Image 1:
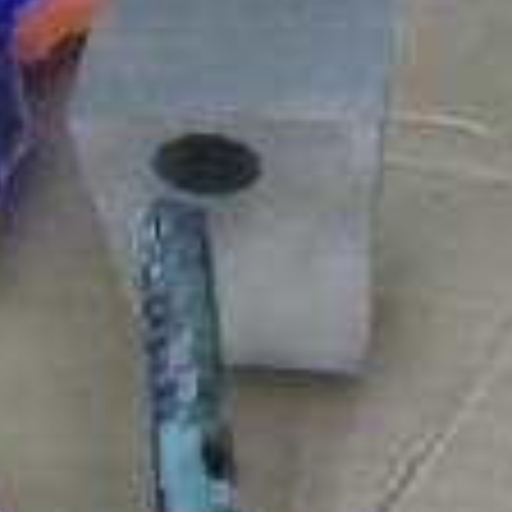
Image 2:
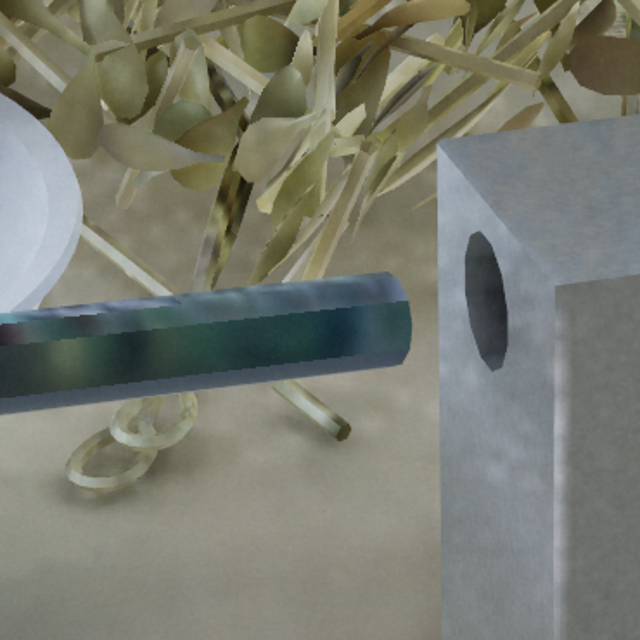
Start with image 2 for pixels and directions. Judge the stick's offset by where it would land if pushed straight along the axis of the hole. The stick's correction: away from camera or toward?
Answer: Toward the camera.

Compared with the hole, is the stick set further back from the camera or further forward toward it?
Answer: Further back

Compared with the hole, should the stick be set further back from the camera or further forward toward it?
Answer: Further forward

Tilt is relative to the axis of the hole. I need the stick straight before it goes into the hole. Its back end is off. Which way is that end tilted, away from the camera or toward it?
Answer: Toward the camera.
